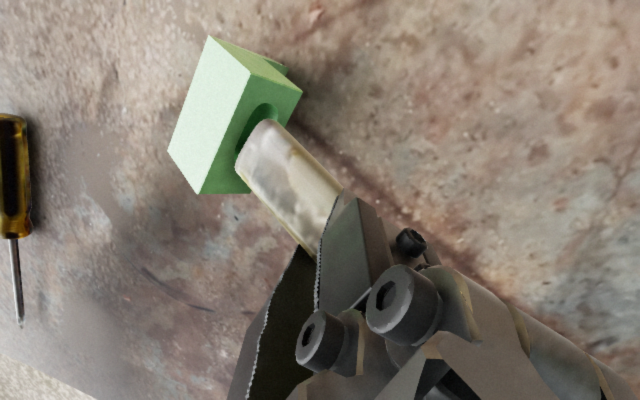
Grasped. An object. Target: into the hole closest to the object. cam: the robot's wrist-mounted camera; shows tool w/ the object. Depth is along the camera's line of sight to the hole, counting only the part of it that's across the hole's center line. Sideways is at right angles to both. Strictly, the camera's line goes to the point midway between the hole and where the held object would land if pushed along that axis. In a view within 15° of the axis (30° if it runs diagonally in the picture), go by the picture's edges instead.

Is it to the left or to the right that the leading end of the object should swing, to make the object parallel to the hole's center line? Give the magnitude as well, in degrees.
1 deg right
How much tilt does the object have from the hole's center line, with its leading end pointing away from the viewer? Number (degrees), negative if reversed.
-7
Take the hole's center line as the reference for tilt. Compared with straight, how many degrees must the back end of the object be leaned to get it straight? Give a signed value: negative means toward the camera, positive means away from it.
-7°
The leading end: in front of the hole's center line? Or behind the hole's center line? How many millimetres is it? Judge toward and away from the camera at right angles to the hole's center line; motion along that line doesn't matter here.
0.1 mm behind
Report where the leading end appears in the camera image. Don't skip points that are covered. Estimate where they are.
[254, 145]
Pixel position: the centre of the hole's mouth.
[256, 135]
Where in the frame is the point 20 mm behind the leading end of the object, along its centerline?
[288, 182]
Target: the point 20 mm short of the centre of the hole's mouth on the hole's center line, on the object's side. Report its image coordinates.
[287, 169]
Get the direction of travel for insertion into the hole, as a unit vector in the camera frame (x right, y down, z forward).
[-0.61, -0.64, 0.46]
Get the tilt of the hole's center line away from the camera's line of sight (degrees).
46
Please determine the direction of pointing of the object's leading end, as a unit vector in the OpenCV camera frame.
[-0.65, -0.67, 0.35]
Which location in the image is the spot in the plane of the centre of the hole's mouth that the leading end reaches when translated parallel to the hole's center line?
[250, 141]
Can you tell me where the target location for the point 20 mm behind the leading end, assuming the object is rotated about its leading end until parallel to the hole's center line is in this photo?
[285, 179]
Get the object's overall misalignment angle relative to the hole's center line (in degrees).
7
